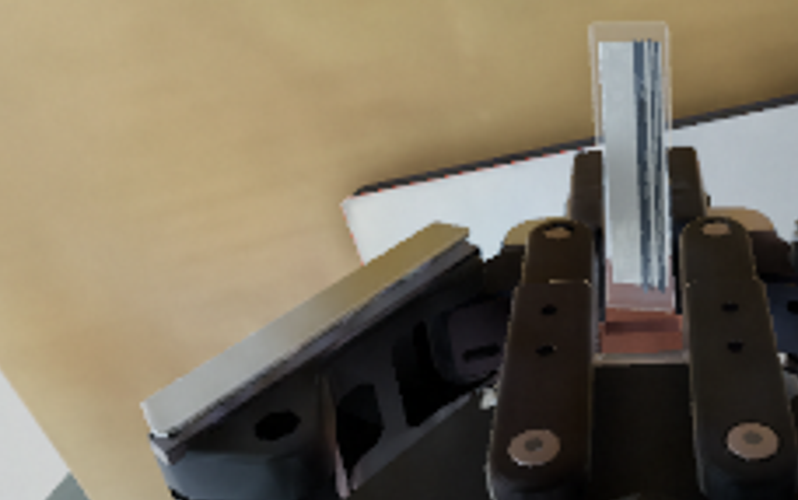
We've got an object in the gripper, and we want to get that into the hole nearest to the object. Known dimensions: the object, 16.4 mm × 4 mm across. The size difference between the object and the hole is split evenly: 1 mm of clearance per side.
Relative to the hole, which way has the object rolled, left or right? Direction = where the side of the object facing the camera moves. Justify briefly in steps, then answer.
Across its leading end, its midline runs from (607, 304) to (674, 309)
Matched to the hole, that would run from (606, 308) to (675, 305)
So it's rolled about 12° left
Answer: Left
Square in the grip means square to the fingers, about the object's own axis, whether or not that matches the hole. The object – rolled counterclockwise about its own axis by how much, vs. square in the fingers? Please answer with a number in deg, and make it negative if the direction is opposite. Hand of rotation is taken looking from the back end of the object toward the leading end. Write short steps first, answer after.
Across its leading end, its midline runs from (607, 304) to (674, 309)
Square in the fingers, that would run from (606, 308) to (675, 305)
So it's rolled about 12° clockwise
Answer: -12
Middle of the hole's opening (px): (642, 326)
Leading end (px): (640, 306)
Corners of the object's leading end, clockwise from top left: (609, 300), (676, 305), (673, 313), (605, 308)
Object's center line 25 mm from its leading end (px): (636, 210)
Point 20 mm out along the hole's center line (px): (639, 251)
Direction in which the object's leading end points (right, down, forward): [0.05, 0.90, 0.43]
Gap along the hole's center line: 4.2 mm
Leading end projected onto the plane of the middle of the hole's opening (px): (641, 322)
